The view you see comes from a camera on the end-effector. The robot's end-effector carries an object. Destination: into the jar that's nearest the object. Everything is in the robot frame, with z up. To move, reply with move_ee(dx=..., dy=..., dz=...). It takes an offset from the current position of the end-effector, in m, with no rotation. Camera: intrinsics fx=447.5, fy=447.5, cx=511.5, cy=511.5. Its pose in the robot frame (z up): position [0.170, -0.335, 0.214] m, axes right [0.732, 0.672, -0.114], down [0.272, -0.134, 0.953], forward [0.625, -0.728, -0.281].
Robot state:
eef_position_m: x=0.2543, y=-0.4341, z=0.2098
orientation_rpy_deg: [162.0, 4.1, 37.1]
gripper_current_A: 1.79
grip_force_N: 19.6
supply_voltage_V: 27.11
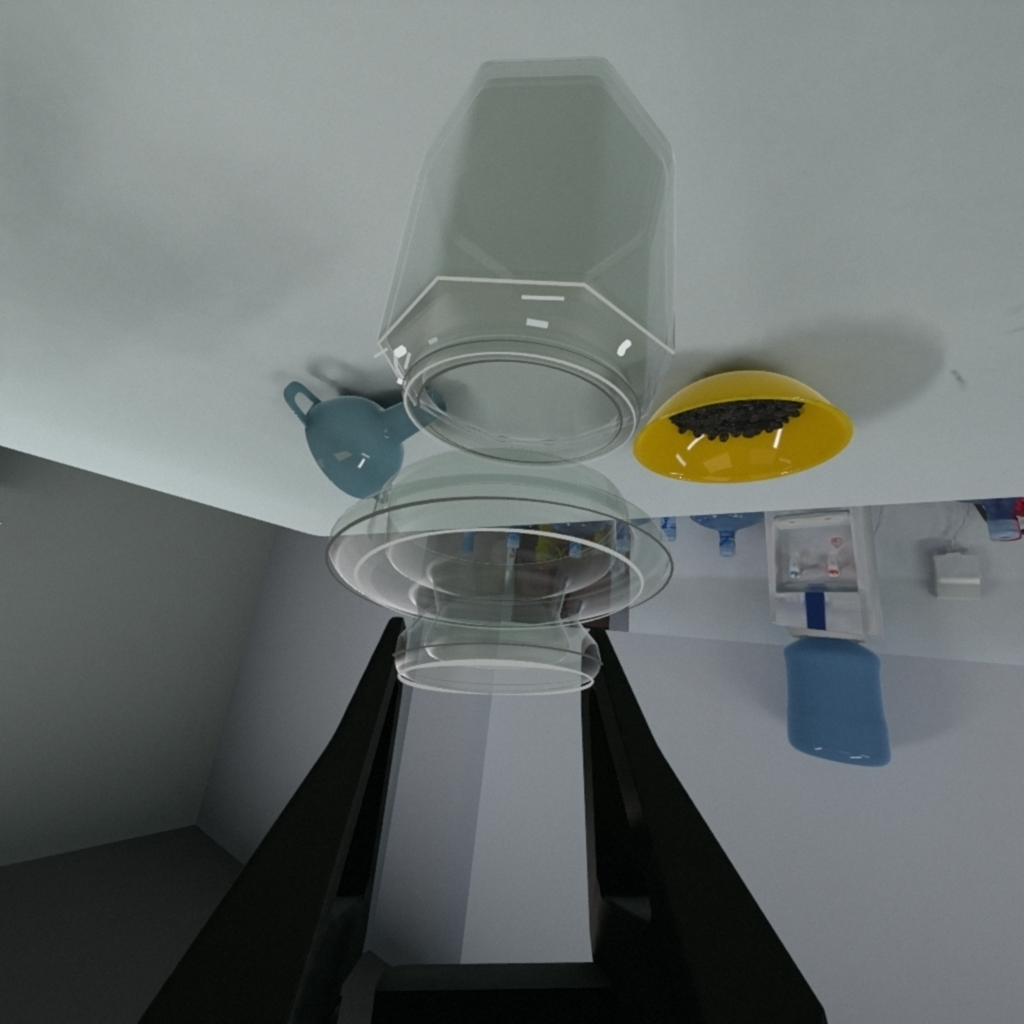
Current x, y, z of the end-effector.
x=0.2543, y=-0.4341, z=0.2098
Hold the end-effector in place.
move_ee(dx=0.0000, dy=0.0000, dz=0.0000)
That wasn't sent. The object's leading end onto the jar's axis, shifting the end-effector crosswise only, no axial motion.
move_ee(dx=0.0204, dy=-0.0215, dz=0.0000)
